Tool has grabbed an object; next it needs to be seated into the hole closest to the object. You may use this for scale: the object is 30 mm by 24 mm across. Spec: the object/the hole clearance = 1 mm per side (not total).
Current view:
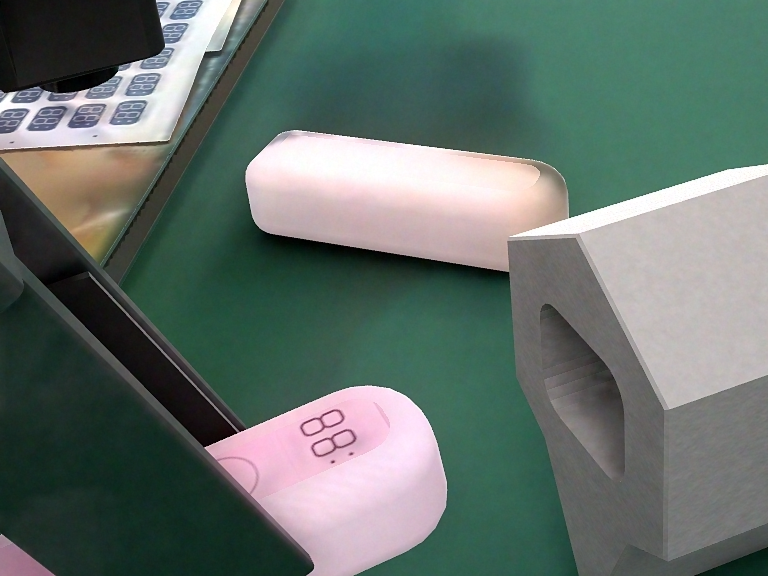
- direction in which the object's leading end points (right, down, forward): [0.91, -0.38, 0.18]
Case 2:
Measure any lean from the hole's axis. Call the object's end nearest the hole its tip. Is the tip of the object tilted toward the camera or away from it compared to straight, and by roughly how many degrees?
Toward the camera, 4°
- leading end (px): [433, 442]
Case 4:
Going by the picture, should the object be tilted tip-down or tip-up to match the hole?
tip-down
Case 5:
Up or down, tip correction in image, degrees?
Down 5°
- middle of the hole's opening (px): [580, 391]
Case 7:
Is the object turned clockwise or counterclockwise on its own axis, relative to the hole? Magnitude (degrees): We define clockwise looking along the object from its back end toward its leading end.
2 deg clockwise
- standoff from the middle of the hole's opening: 25.1 mm
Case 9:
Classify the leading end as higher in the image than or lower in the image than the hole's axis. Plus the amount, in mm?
0.1 mm lower
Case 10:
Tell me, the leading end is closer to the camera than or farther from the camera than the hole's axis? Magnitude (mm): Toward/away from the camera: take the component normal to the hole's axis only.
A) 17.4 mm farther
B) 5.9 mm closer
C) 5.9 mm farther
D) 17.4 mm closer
A
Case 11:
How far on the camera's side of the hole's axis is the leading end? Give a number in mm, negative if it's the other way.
-17.4
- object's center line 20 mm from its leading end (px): [337, 485]
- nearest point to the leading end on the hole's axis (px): [455, 434]
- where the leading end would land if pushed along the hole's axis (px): [551, 402]
